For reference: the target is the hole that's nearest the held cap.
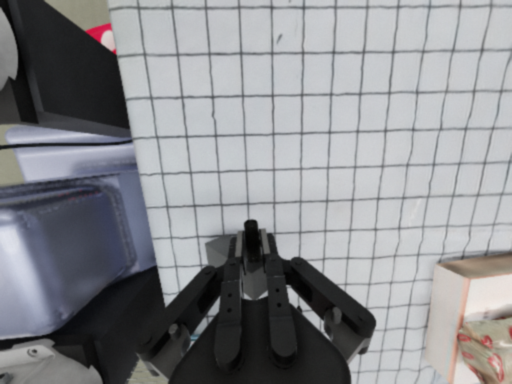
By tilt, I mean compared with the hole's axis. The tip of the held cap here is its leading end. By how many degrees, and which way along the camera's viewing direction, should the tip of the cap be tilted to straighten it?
10° toward the camera

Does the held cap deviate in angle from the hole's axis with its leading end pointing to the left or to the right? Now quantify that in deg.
right, 1°

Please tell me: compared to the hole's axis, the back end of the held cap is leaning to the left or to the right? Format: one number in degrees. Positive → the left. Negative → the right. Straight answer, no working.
1
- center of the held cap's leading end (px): (254, 257)
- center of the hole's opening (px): (254, 258)
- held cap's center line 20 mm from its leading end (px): (252, 242)
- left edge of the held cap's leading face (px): (246, 258)
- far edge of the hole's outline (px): (254, 253)
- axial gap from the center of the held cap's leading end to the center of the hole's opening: 5 mm
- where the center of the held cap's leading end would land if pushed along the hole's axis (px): (254, 261)
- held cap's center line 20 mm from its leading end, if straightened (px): (252, 240)
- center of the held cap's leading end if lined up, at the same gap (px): (254, 254)
